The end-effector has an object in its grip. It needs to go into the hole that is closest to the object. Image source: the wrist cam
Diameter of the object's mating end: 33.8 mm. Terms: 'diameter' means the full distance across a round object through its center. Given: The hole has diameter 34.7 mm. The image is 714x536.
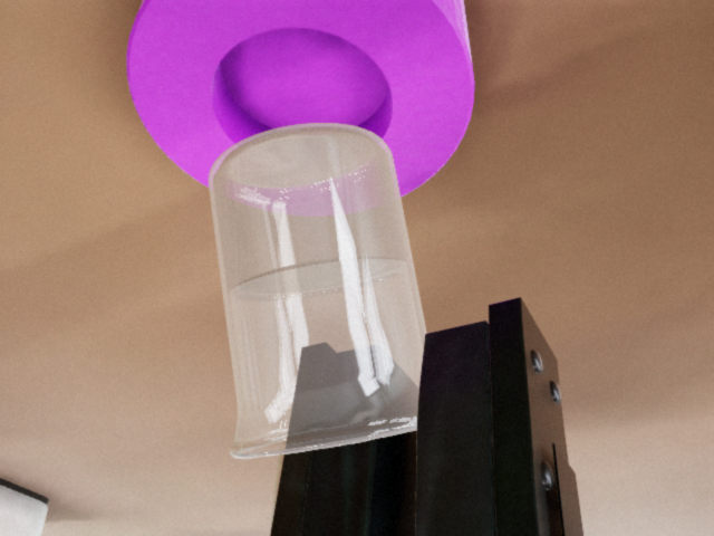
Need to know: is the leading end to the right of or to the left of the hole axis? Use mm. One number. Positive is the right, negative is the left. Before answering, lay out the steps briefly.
Leading end at [298, 156], hole at [302, 108]
Gap along the axis ≈ 11.1 mm
Pushed straight in, it lands at [303, 115]
Its miss has a component of 1.8 px to the right
Scale that way ≈ 5.2 px/mm
Offset = 1.8 / 5.2 = 0.3 mm
Answer: 0.3
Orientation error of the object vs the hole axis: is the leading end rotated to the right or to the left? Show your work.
Leading end at [298, 156]
50 mm back along its center line: [343, 431]
If it were straight, that would be at [271, 412]
The difference has a component of 81.6 px to the right
At about 6.49 px/mm, that's 81.6 / 6.49 = 12.6 mm
Its rear end leans asin(12.6 / 50) = 15° that way, so its leading end points to the left
Answer: left
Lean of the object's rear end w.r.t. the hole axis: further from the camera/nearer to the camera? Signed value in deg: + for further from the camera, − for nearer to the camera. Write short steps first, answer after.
If it were straight, the object would be seen about 45° from end-on
It's seen about 68° from end-on
Its rear end leans 68 - 45 = 23° further from the camera, so its leading end points nearer to the camera
Answer: 23
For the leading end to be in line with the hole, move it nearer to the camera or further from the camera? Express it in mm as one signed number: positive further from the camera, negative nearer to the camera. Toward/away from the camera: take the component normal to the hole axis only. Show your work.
Leading end at [298, 156], hole at [302, 108]
Gap along the axis ≈ 11.1 mm
Pushed straight in, it lands at [303, 115]
Its miss has a component of 7.4 px further from the camera
Scale that way ≈ 4.02 px/mm
Offset = 7.4 / 4.02 = 1.8 mm
Answer: -1.8
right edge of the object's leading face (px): [383, 146]
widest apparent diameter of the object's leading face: 175 px
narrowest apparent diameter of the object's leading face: 66 px
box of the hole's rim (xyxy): [211, 27, 392, 171]
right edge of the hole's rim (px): [391, 120]
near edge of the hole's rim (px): [310, 28]
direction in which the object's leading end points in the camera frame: [-0.17, -0.97, 0.19]
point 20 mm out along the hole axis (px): [293, 184]
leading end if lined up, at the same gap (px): [297, 148]
